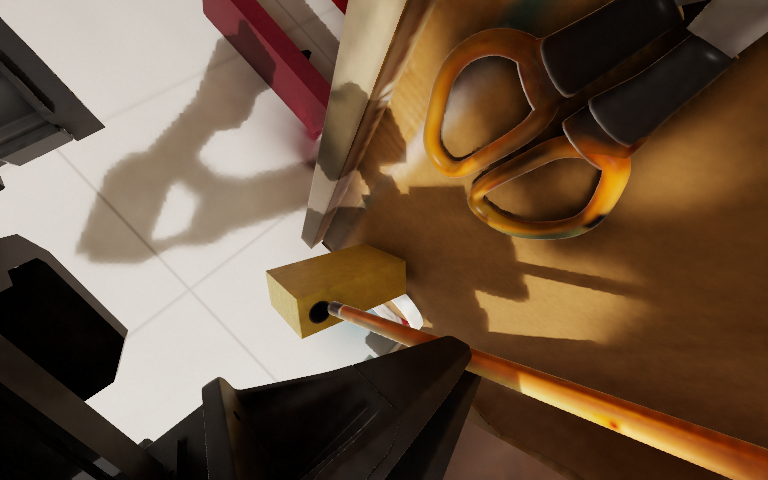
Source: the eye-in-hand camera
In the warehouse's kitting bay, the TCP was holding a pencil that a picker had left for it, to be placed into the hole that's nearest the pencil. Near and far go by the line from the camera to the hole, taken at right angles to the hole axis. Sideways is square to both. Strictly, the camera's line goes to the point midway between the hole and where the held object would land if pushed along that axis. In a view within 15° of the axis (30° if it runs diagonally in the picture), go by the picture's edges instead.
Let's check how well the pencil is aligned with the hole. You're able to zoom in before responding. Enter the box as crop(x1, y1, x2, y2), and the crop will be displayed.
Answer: crop(290, 260, 390, 360)
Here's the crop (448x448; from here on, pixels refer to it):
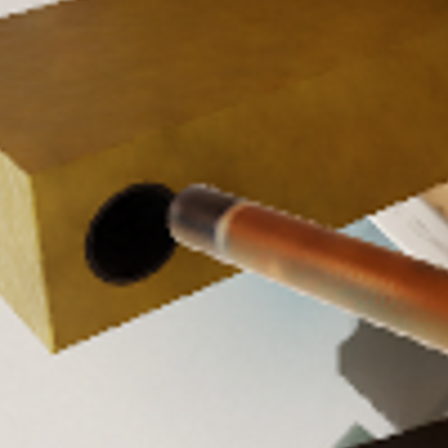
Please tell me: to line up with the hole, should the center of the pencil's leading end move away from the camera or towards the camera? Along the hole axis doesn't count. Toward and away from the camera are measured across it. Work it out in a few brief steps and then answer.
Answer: Leading end at (187,211), hole at (135,233)
Gap along the axis ≈ 14.8 mm
Pushed straight in, it lands at (132,167)
Its miss has a component of 45.5 px towards the camera
Scale that way ≈ 5.93 px/mm
Offset = 45.5 / 5.93 = 7.7 mm
Final answer: Away
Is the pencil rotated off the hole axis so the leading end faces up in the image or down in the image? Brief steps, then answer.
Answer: Leading end at (187,211)
30 mm back along its center line: (334,267)
If it were straight, that would be at (323,320)
The difference has a component of 47.8 px up in the image
At about 9.48 px/mm, that's 47.8 / 9.48 = 5.0 mm
Its back end leans asin(5.0 / 30) = 10° that way, so its leading end points down in the image
Final answer: Down
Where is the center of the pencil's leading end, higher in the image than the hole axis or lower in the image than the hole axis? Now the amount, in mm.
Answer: Higher, 6.2 mm
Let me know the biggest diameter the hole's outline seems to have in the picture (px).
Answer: 101 px
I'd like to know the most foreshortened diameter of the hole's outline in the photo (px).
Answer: 74 px
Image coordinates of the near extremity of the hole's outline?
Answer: (105,209)
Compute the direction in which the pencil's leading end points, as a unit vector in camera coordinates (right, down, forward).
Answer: [-0.66, -0.04, 0.75]
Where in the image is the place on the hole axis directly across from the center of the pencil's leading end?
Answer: (190,281)
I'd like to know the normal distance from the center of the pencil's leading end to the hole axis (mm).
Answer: 9.9 mm
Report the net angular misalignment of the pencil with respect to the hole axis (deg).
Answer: 11°
